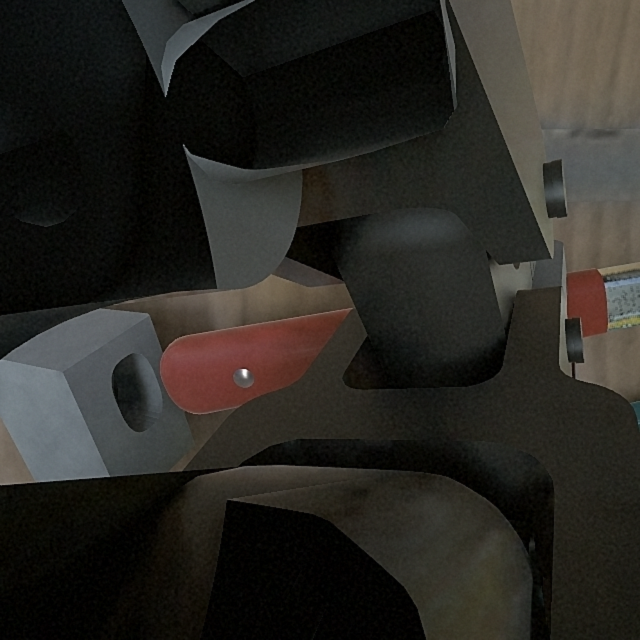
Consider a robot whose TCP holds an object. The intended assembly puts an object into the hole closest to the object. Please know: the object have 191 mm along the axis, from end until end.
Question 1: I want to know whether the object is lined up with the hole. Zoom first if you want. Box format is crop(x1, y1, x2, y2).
crop(30, 220, 350, 540)
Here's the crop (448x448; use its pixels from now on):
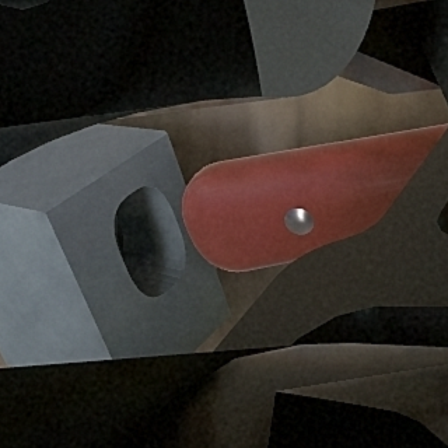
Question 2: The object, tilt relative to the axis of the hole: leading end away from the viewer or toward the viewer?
toward
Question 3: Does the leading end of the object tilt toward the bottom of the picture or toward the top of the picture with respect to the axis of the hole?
down
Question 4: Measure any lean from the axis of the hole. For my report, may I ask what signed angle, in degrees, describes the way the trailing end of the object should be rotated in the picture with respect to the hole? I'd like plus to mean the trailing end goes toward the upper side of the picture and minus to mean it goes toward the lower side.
-18.9°
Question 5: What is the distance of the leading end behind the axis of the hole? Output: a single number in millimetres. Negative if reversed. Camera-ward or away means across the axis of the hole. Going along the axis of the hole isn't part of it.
+0.6
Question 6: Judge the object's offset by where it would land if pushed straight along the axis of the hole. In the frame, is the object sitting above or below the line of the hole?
Above
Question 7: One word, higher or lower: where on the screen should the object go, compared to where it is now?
lower
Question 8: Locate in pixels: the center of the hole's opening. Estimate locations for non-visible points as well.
(151, 242)
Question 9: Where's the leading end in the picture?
(192, 224)
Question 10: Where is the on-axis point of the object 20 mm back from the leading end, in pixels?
(315, 202)
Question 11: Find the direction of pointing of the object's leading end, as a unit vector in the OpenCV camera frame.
[-0.96, 0.18, 0.22]
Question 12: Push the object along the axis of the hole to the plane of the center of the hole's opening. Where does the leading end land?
(160, 218)
